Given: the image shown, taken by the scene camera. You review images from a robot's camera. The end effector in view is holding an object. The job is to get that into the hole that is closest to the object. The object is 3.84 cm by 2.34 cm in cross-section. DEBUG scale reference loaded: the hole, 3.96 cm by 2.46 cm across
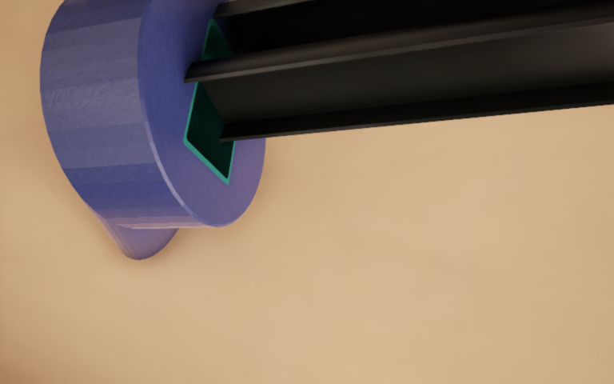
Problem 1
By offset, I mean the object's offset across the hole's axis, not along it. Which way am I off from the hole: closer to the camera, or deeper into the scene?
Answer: Deeper into the scene.
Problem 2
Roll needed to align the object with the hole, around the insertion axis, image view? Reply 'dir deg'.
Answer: ccw 14
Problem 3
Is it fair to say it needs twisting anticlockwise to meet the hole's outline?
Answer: Yes
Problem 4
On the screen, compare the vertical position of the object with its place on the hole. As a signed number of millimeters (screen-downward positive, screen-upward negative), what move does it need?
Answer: +9.1 mm
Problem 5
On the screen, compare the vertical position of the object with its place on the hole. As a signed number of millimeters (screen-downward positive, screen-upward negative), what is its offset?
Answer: -9.1 mm
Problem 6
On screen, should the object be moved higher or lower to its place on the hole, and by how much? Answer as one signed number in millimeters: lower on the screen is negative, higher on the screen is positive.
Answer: -9.1 mm
